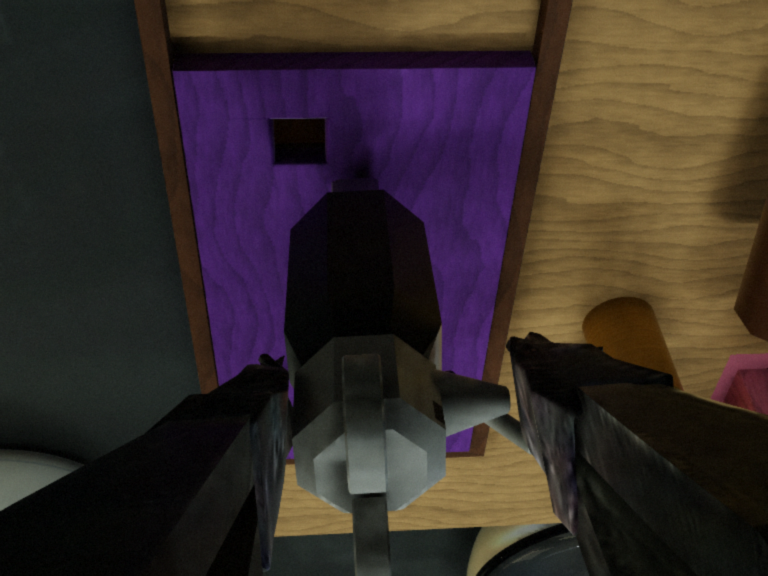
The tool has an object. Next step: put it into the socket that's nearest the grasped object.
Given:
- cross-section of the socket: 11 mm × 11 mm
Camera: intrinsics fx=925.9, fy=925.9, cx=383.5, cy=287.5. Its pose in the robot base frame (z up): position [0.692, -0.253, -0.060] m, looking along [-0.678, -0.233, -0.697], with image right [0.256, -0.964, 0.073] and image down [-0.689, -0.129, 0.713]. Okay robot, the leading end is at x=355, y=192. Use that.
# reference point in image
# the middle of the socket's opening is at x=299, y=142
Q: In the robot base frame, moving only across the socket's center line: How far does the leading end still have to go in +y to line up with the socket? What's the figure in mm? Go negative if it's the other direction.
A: 14.1

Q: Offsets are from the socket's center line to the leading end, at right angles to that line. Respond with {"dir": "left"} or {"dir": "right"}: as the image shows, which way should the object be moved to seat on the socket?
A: {"dir": "left"}

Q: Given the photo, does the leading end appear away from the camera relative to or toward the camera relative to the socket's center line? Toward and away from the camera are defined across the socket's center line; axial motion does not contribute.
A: away

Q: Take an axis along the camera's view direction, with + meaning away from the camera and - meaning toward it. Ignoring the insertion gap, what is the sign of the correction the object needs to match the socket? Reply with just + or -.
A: -

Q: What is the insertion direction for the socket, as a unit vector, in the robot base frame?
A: [0.00, 0.00, -1.00]

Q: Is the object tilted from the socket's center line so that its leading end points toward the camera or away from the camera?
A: away

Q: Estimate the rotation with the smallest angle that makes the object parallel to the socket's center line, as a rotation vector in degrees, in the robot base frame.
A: [4, -12, 0]
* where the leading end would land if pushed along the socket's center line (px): x=354, y=182
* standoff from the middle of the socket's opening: 3.3 mm
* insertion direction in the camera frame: [-0.07, -0.71, 0.70]
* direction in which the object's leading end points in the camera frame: [-0.05, -0.55, 0.83]

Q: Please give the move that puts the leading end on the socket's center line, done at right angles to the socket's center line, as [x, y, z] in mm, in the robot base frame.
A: [8.3, 14.1, 0.0]
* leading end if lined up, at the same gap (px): x=299, y=152

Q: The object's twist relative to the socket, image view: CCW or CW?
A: CCW

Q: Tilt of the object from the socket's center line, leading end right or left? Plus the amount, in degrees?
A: right, 1°

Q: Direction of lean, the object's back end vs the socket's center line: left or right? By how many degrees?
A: left, 1°
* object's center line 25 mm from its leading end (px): x=358, y=251
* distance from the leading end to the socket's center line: 16.3 mm
